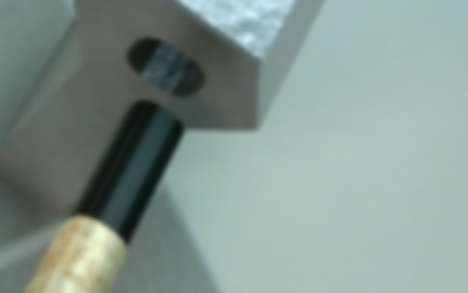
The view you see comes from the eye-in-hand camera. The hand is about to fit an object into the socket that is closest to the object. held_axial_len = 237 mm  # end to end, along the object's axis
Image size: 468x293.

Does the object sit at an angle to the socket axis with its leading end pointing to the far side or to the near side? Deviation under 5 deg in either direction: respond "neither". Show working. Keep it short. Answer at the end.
If it were straight, the object would be seen about 61° from end-on
It's seen about 51° from end-on
Its back end leans 61 - 51 = 10° to the near side, so its leading end points to the far side
So: Far side

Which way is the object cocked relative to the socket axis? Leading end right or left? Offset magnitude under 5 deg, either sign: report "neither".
neither

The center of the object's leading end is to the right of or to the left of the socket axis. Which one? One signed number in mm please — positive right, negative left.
+2.0

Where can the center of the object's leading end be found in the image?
[155, 120]

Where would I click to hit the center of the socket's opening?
[165, 67]

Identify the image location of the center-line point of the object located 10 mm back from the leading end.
[123, 181]

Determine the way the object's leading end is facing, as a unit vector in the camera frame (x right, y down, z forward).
[0.40, -0.74, 0.53]

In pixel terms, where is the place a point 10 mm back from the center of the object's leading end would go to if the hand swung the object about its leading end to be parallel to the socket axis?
[118, 187]

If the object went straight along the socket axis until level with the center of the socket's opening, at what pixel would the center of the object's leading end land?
[177, 81]

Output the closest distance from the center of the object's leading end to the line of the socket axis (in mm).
2.5
